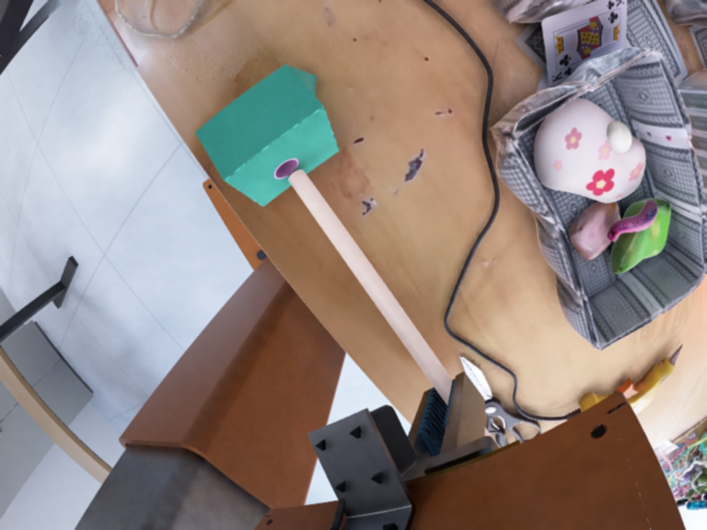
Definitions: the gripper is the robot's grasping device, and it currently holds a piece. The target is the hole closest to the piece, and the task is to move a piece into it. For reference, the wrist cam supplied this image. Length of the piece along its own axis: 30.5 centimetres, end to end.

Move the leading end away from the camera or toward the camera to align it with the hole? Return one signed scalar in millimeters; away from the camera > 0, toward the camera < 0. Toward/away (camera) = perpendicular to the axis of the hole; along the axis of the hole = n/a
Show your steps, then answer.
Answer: Leading end at (295, 175), hole at (286, 168)
Gap along the axis ≈ 2.7 mm
Pushed straight in, it lands at (293, 172)
Its miss has a component of 6.6 px away from the camera
Scale that way ≈ 0.76 px/mm
Offset = 6.6 / 0.76 = 8.7 mm
Answer: -8.7

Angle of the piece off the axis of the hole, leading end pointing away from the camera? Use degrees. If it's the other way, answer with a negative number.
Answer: 1

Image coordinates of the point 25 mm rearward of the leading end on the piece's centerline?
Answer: (318, 206)

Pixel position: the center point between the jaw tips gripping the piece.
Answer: (454, 397)

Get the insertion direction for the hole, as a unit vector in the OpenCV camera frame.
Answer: [-0.58, -0.80, 0.12]

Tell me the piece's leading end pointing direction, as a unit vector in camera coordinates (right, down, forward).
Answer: [-0.57, -0.81, 0.14]
